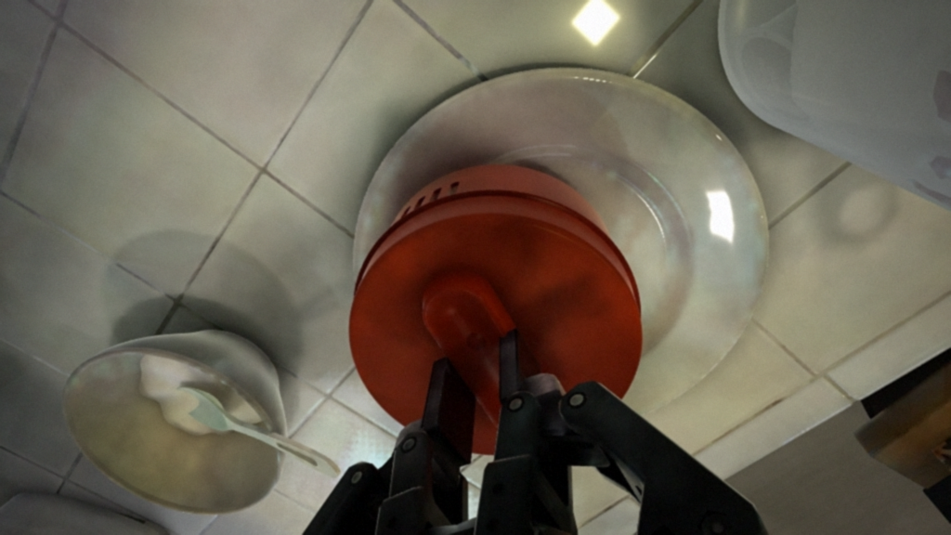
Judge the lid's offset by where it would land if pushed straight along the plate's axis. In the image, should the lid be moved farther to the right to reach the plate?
Yes
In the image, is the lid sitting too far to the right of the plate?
No
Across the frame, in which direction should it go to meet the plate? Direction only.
right
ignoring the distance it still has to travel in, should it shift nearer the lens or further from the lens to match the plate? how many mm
further from the lens, 10.3 mm
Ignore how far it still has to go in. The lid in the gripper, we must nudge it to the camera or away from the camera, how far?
Away from the camera, 10.3 mm.
